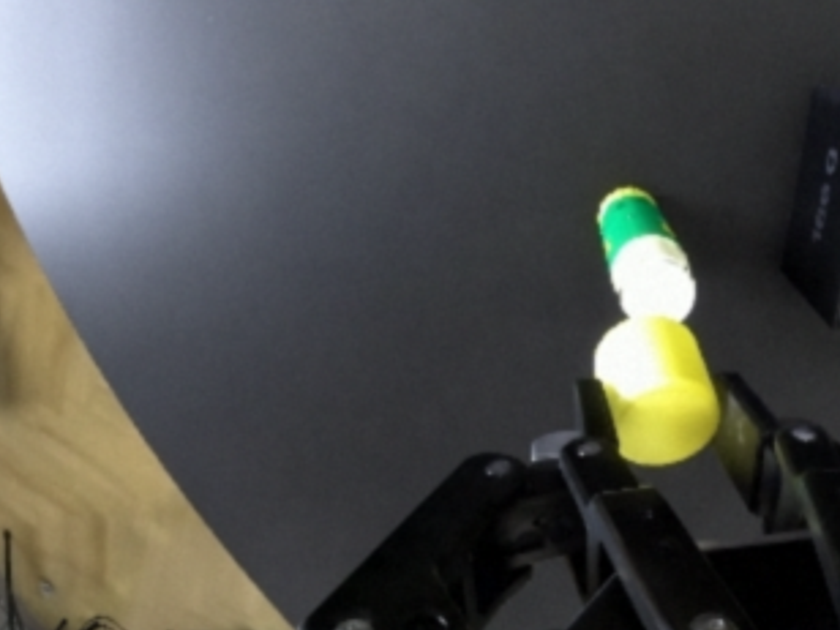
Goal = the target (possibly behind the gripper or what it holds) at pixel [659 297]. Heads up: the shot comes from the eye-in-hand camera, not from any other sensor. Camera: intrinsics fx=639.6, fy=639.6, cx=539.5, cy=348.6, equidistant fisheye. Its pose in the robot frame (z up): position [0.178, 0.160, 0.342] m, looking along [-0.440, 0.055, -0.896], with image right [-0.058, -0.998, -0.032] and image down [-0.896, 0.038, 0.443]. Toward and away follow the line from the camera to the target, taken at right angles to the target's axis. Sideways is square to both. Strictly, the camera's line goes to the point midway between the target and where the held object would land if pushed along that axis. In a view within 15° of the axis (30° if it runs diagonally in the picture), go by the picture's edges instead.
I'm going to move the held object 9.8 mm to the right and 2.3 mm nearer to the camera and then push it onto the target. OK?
Not yet. Swing the held object's back end 10° nearer to the camera, pivoting on its leading end. Then make that move, and slide it straight on.
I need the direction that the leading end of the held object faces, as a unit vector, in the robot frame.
[0.17, 0.05, -0.98]
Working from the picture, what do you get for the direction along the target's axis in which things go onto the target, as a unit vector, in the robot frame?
[0.00, 0.00, -1.00]
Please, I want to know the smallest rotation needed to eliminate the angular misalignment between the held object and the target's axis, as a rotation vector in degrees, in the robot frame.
[-3, 10, 0]
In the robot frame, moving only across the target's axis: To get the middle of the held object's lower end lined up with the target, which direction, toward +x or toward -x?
+x
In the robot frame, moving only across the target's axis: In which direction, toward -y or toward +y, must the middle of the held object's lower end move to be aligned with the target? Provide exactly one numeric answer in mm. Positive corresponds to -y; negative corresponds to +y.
8.7
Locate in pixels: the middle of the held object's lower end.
[646, 359]
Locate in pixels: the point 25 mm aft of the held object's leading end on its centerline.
[661, 416]
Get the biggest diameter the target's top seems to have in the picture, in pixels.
73 px
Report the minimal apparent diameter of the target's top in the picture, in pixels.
67 px
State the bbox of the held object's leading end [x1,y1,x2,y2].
[594, 315, 697, 399]
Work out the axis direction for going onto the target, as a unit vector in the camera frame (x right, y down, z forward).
[0.03, -0.44, 0.90]
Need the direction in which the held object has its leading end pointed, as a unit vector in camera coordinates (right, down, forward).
[-0.03, -0.59, 0.81]
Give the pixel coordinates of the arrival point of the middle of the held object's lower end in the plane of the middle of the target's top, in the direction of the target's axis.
[634, 311]
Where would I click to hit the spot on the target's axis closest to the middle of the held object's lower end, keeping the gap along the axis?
[676, 342]
